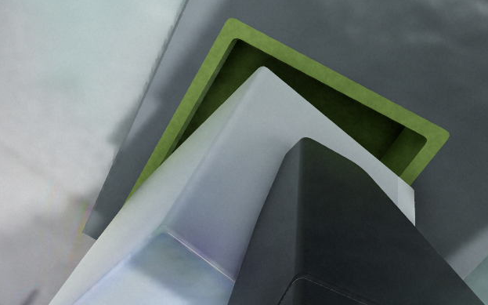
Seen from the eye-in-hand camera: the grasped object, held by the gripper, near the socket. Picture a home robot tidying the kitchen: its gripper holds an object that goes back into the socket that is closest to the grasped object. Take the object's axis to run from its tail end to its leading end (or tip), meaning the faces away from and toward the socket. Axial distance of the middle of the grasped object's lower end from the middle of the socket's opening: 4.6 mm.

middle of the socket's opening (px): [268, 177]
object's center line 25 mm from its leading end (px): [225, 288]
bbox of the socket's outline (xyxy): [136, 25, 428, 300]
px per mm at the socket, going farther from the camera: 4.6
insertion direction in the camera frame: [0.19, -0.43, 0.88]
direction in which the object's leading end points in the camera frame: [0.25, -0.49, 0.84]
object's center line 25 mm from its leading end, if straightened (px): [235, 280]
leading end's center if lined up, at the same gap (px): [264, 189]
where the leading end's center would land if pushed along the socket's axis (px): [269, 177]
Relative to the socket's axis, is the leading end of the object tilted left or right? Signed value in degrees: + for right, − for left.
2
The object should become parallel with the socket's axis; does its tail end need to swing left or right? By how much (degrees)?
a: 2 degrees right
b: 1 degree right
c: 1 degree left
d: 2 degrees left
a
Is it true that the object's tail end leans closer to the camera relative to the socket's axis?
no
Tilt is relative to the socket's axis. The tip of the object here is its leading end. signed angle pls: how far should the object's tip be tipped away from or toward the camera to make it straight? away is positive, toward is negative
+5°
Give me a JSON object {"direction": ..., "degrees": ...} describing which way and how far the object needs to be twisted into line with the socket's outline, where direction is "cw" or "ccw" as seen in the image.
{"direction": "ccw", "degrees": 12}
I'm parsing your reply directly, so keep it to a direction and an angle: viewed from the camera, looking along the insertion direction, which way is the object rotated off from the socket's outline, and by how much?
clockwise 12°
